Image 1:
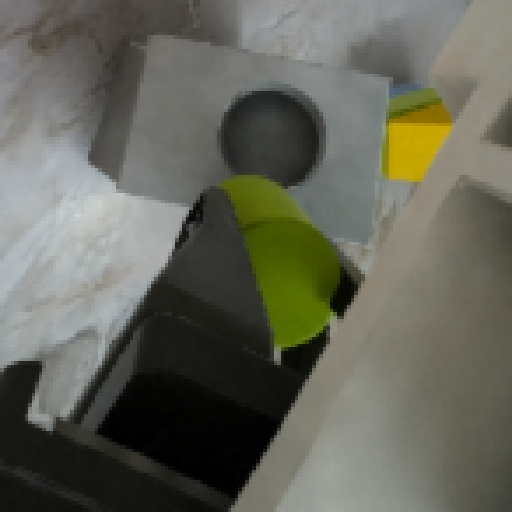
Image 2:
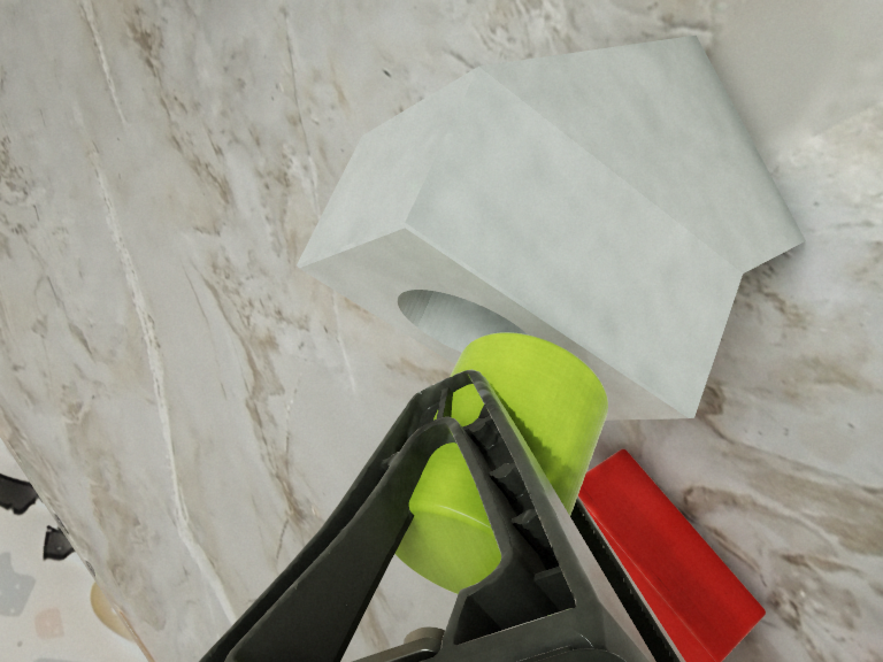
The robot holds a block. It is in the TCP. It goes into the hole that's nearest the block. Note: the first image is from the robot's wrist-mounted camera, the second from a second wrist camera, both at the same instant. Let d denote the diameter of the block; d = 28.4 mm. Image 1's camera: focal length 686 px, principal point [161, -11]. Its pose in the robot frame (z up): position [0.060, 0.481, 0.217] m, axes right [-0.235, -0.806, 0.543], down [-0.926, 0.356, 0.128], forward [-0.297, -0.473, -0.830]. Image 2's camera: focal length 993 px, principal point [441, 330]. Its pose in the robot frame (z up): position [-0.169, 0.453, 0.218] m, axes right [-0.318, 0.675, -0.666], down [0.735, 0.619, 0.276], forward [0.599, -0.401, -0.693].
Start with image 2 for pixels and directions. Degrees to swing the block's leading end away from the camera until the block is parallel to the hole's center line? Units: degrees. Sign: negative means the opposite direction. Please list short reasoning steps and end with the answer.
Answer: If it were straight, the block would be seen about 72° from end-on
It's seen about 55° from end-on
Its rear end leans 72 - 55 = 17° nearer to the camera, so its leading end points further from the camera
Answer: -17
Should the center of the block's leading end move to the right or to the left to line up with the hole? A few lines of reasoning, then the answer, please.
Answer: Leading end at [533, 383], hole at [467, 329]
Gap along the axis ≈ 12.3 mm
Pushed straight in, it lands at [557, 325]
Its miss has a component of 80.4 px to the right
Scale that way ≈ 5.1 px/mm
Offset = 80.4 / 5.1 = 15.8 mm
Answer: Left
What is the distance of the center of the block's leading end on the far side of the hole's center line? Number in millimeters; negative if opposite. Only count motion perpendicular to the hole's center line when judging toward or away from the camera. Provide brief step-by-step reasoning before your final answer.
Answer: Leading end at [533, 383], hole at [467, 329]
Gap along the axis ≈ 12.3 mm
Pushed straight in, it lands at [557, 325]
Its miss has a component of 38.2 px nearer to the camera
Scale that way ≈ 1.76 px/mm
Offset = 38.2 / 1.76 = 21.7 mm
Answer: -21.7
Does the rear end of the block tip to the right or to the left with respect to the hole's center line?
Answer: Left
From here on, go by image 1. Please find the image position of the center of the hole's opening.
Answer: [272, 135]
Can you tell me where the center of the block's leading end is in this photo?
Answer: [247, 227]
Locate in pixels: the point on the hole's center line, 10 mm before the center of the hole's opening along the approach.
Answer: [274, 132]
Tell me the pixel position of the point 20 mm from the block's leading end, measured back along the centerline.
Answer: [262, 254]
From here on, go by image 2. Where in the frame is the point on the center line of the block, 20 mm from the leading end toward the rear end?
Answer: [495, 471]
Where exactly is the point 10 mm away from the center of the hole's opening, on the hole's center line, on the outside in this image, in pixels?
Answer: [449, 372]
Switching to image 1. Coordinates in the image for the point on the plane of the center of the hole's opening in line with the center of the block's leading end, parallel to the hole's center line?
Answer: [245, 225]
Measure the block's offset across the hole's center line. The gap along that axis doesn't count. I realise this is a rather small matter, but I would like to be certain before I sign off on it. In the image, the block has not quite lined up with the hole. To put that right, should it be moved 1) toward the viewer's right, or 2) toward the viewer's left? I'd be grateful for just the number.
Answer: 1
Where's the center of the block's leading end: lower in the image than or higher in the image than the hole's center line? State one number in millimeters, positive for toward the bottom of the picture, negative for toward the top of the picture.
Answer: +25.4
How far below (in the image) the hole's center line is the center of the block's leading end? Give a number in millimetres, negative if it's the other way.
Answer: +25.4
